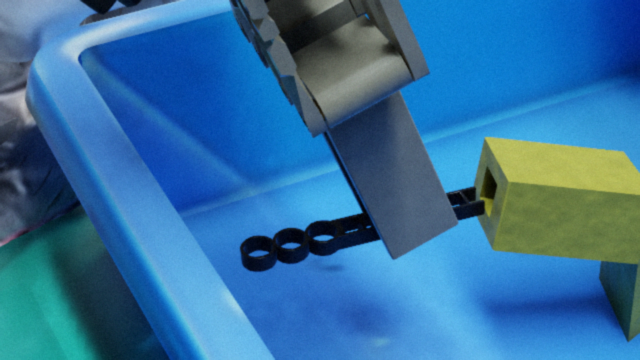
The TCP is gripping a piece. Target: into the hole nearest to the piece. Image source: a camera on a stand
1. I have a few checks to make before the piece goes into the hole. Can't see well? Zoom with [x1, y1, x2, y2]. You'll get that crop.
[410, 140, 520, 250]
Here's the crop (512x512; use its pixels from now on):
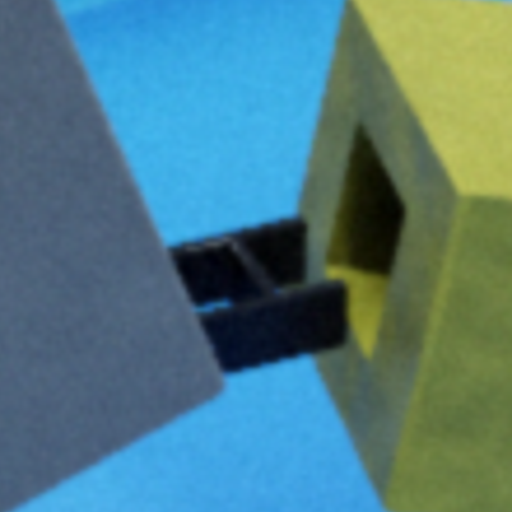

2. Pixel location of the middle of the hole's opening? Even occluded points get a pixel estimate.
(364, 239)

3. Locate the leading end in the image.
(323, 279)

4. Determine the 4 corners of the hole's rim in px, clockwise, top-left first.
(358, 117), (406, 209), (369, 363), (323, 268)

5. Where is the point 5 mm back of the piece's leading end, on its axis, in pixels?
(245, 298)

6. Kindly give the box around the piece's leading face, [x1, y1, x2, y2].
[299, 212, 348, 347]

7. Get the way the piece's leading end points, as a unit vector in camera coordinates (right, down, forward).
[0.95, -0.22, 0.20]

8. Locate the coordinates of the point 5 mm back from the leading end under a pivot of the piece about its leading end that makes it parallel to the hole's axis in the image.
(243, 271)

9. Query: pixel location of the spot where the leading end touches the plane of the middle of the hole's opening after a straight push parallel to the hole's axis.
(364, 284)

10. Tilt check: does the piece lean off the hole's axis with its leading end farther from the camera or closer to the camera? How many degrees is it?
3° farther

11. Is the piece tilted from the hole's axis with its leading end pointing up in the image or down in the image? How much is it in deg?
18° up

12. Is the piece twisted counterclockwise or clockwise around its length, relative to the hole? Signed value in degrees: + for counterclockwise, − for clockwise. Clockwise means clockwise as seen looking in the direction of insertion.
-11
